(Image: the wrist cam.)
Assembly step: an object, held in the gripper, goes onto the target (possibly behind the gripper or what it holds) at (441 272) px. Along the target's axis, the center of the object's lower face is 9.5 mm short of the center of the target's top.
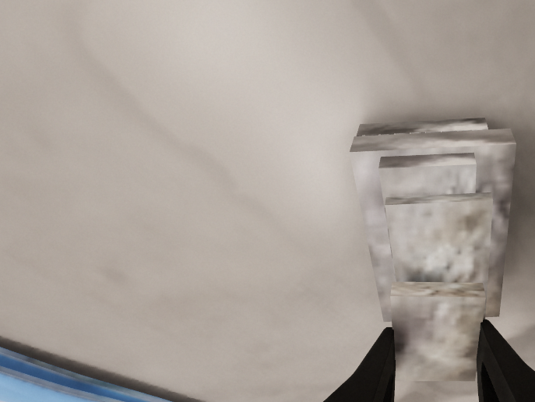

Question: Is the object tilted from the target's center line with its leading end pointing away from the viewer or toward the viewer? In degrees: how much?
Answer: away, 7.4°

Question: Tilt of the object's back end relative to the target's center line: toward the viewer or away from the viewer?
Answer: toward

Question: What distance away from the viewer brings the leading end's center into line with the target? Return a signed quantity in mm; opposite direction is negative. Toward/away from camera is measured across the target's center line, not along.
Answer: -17.5

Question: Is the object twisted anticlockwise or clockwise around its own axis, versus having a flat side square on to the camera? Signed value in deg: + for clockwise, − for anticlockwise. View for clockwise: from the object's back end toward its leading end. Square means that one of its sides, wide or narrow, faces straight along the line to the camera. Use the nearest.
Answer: 3.0

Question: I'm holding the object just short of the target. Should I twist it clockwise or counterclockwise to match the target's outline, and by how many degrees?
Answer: Counterclockwise, 4.2 degrees.

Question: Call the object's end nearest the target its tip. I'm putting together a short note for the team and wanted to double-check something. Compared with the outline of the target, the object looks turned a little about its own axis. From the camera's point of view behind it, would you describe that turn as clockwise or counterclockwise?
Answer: Clockwise

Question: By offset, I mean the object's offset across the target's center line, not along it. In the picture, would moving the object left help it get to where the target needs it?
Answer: No

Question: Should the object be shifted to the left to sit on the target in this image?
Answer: No
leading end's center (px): (436, 327)
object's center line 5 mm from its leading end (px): (436, 336)
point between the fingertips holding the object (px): (436, 336)
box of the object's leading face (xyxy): [392, 281, 482, 365]
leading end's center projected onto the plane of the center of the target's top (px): (435, 308)
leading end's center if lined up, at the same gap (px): (442, 290)
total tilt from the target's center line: 7.4°
